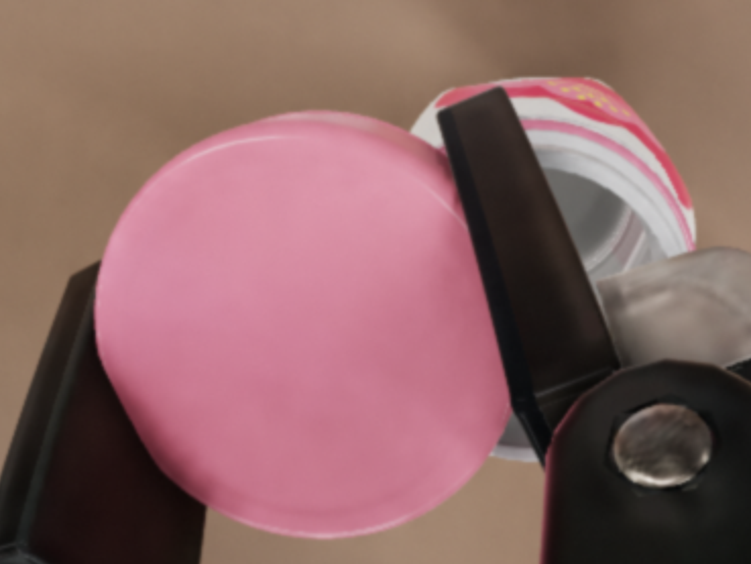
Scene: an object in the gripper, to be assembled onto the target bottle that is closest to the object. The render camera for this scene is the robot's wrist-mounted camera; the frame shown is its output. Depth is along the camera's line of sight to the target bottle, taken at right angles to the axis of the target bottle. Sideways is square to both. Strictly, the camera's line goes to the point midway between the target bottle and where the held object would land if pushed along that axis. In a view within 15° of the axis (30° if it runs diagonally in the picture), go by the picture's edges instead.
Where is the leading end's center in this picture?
(321, 312)
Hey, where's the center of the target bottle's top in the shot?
(533, 315)
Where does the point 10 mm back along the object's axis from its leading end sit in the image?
(297, 345)
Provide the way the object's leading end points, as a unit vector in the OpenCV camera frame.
[0.20, -0.32, 0.93]
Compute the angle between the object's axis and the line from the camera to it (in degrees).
21°
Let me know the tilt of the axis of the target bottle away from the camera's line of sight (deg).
15°
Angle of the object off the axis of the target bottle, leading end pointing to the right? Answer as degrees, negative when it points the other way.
-5
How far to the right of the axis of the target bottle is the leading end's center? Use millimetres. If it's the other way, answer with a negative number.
-19.2
